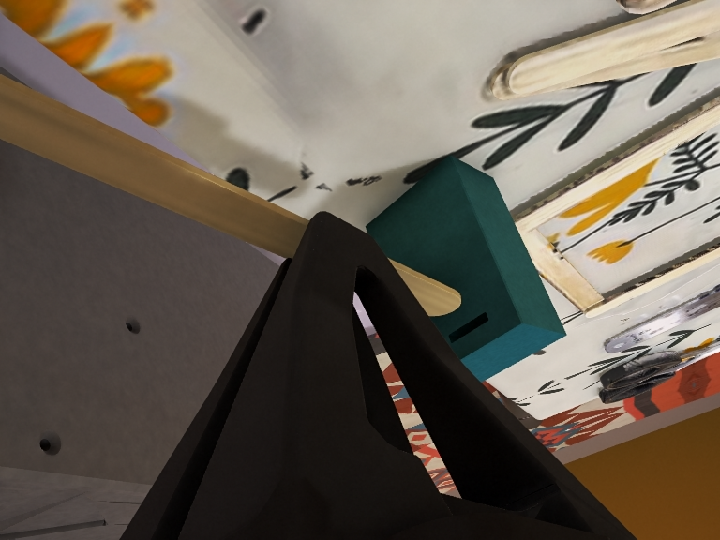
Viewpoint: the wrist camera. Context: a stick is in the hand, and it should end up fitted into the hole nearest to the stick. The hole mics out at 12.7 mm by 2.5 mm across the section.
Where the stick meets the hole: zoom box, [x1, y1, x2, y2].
[380, 230, 530, 380]
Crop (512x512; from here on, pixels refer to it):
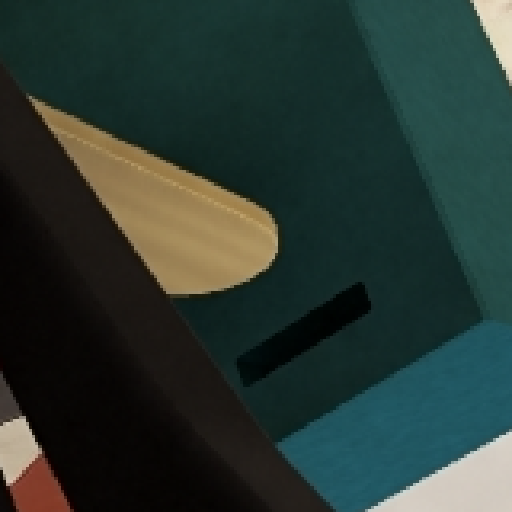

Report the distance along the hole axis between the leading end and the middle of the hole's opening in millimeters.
10 mm

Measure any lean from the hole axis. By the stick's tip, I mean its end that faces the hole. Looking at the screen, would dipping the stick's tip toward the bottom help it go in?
No

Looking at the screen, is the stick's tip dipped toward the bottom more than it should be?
Yes

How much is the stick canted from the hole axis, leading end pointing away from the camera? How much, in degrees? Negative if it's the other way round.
-7

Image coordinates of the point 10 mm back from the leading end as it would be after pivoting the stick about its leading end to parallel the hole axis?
(157, 247)

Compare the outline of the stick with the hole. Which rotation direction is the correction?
Counterclockwise

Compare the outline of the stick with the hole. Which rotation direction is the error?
Clockwise

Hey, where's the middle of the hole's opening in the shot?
(301, 335)

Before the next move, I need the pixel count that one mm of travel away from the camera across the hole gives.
10.9

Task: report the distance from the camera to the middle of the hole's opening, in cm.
16.0 cm

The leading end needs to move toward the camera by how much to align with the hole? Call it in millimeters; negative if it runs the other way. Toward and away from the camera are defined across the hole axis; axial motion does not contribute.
-1

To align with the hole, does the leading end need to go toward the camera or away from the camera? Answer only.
Away

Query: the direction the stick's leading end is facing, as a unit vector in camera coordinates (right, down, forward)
[0.75, 0.33, 0.57]

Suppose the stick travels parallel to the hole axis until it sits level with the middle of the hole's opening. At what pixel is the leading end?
(328, 291)

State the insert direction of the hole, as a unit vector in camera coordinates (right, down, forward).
[0.71, 0.20, 0.67]

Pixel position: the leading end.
(246, 270)

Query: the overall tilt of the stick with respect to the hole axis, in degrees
10
